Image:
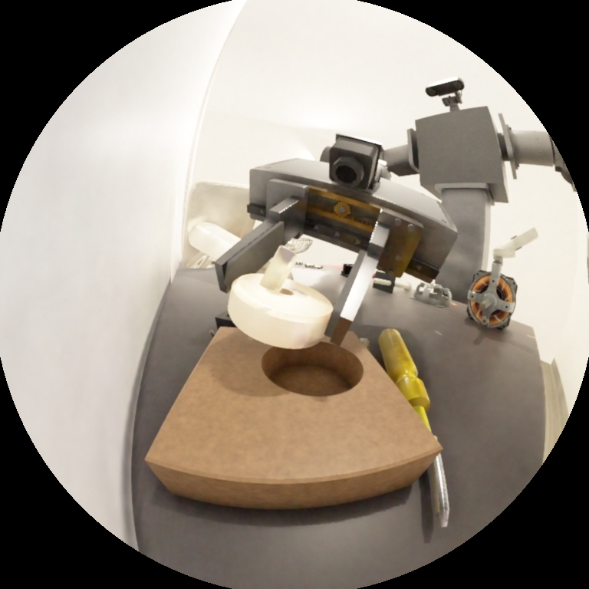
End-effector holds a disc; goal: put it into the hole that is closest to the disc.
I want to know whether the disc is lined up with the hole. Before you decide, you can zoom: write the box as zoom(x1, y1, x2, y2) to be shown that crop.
zoom(140, 210, 410, 480)
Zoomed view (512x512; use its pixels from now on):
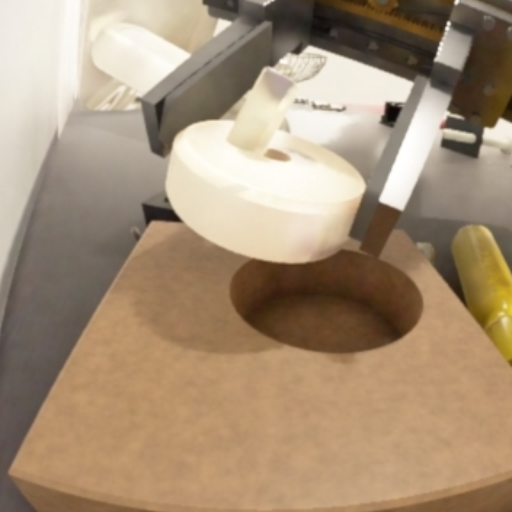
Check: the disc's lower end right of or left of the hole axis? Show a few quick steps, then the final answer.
Bottom at [259, 206], hole at [327, 289]
Gap along the axis ≈ 16.4 mm
Pushed straight in, it lands at [257, 272]
Its miss has a component of 71.3 px left
Scale that way ≈ 4.48 px/mm
Offset = 71.3 / 4.48 = 15.9 mm
Answer: left
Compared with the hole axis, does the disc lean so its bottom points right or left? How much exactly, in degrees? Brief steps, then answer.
Bottom at [259, 206]
20 mm back along its center line: [286, 118]
If it were straight, that would be at [264, 113]
The difference has a component of 22.8 px right
At about 5.0 px/mm, that's 22.8 / 5.0 = 4.6 mm
Its rear end leans asin(4.6 / 20) = 13° that way, so its bottom points left
Answer: 13° left
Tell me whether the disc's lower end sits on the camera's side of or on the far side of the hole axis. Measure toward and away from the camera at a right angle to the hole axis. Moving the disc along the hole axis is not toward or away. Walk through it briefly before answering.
Bottom at [259, 206], hole at [327, 289]
Gap along the axis ≈ 16.4 mm
Pushed straight in, it lands at [257, 272]
Its miss has a component of 11.3 px away from the camera
Scale that way ≈ 2.29 px/mm
Offset = 11.3 / 2.29 = 4.9 mm
Answer: far side
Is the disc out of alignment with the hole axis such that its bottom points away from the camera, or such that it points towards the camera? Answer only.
away
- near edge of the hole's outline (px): [332, 353]
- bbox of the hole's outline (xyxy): [229, 246, 423, 352]
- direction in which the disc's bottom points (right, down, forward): [-0.29, 0.90, 0.32]
